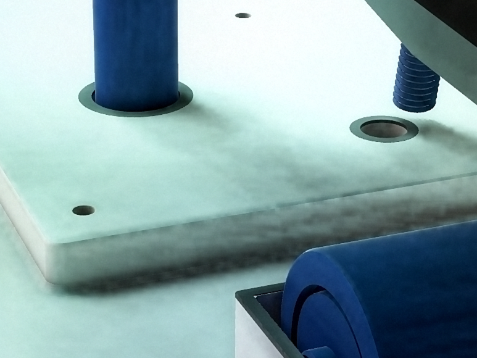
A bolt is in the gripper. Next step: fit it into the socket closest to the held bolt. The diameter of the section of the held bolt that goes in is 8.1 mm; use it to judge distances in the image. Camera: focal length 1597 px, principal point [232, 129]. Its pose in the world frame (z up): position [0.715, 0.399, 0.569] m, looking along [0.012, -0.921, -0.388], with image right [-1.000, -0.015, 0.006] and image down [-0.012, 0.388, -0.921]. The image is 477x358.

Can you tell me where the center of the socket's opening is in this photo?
[384, 128]
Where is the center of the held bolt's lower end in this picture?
[413, 101]
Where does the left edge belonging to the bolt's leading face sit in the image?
[391, 98]
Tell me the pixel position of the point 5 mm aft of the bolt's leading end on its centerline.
[417, 78]
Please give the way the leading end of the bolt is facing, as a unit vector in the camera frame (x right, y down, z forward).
[-0.08, 0.83, 0.55]
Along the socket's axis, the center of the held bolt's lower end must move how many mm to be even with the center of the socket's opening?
4.3 mm
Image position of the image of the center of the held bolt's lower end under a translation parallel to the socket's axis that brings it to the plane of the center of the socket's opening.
[412, 122]
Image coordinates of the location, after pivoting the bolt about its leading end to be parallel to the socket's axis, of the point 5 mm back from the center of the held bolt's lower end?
[415, 76]
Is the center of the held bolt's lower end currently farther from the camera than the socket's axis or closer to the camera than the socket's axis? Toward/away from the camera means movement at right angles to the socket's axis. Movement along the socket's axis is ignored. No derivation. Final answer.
Farther
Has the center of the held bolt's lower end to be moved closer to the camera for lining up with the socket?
Yes
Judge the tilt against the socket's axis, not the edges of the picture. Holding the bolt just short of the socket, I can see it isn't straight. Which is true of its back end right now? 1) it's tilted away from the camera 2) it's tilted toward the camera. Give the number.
2
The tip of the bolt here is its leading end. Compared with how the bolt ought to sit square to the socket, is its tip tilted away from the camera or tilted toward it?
Away from the camera
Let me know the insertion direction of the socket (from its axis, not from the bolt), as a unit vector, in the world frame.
[0.00, 0.00, -1.00]
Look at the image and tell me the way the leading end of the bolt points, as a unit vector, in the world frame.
[0.08, -0.18, -0.98]
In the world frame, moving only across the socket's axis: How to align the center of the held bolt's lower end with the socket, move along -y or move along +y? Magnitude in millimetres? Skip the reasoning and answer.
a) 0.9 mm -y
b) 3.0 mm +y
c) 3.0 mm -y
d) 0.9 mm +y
b
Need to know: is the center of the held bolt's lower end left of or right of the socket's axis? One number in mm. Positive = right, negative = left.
5.2
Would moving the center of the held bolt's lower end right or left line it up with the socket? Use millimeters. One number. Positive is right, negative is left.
-5.2
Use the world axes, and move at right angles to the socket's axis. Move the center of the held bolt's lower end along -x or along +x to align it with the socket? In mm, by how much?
5.5 mm +x
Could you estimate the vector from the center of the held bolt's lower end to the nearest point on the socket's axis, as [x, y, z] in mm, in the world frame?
[5.5, 3.0, 0.0]
